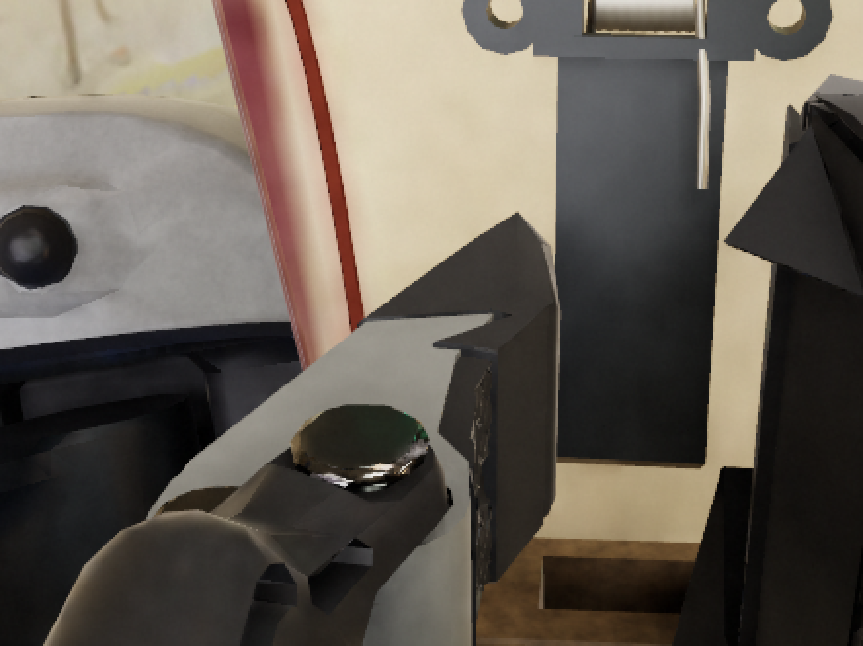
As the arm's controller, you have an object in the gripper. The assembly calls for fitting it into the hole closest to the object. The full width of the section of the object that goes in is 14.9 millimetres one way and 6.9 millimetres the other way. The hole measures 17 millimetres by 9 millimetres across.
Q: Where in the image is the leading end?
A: (628, 458)

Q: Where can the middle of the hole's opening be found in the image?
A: (622, 584)

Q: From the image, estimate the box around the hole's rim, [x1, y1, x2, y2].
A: [538, 556, 706, 614]

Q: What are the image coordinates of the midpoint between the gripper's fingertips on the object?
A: (632, 318)

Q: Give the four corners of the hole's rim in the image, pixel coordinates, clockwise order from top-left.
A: (542, 556), (702, 561), (706, 614), (538, 608)

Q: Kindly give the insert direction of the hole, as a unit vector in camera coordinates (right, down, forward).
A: [0.02, 0.89, 0.45]

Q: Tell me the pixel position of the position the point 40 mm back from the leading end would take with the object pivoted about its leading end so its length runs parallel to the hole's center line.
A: (638, 66)

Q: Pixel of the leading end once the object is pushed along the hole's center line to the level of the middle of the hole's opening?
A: (624, 585)

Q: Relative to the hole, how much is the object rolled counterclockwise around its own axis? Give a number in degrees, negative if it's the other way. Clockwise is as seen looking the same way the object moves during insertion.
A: -1

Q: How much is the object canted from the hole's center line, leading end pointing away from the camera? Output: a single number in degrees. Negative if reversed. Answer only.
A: -5

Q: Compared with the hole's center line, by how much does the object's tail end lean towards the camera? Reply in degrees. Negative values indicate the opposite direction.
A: -5

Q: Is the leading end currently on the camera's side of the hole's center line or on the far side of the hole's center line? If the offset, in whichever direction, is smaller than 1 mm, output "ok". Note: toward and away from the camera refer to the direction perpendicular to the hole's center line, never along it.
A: ok

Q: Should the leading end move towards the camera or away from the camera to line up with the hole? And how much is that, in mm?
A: away, 0.2 mm

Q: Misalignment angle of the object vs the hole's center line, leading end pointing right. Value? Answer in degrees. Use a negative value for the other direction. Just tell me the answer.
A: -1

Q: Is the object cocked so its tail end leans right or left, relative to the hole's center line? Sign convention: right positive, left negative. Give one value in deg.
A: 1
